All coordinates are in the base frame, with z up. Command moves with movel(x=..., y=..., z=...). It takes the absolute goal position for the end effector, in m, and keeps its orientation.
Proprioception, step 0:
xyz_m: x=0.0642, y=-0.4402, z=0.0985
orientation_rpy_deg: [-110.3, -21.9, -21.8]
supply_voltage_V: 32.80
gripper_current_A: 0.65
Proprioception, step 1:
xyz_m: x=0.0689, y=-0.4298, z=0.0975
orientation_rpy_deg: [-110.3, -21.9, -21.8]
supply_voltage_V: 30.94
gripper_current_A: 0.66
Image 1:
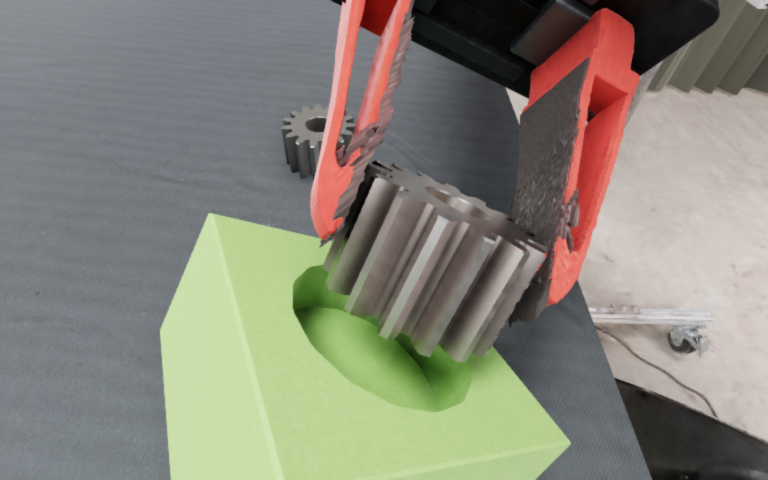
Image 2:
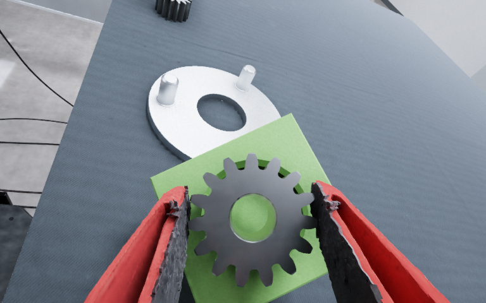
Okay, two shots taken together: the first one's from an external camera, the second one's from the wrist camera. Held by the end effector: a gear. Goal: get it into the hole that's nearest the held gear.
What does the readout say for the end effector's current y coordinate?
-0.4298 m
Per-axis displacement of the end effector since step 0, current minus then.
x=0.0047, y=0.0104, z=-0.0010
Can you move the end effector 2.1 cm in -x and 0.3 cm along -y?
movel(x=0.0479, y=-0.4328, z=0.0975)
